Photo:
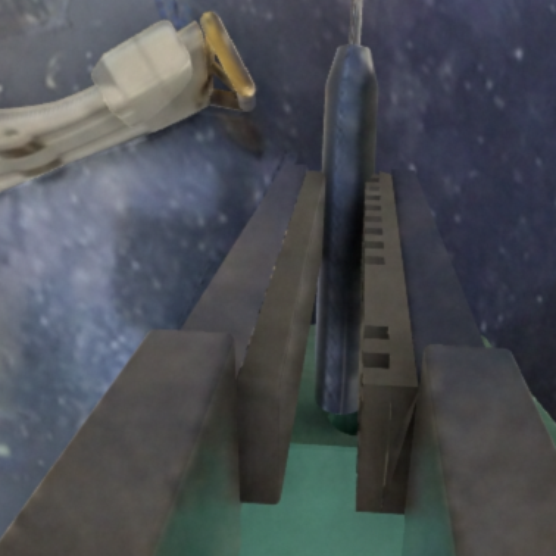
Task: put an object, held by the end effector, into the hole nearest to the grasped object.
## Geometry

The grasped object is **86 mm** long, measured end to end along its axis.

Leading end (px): [339, 402]
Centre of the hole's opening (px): [357, 418]
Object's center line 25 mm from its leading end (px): [346, 244]
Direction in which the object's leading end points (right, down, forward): [-0.04, 0.99, 0.11]
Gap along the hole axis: 2.4 mm
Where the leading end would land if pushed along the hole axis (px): [339, 417]
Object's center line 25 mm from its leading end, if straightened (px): [349, 244]
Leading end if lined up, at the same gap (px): [357, 404]
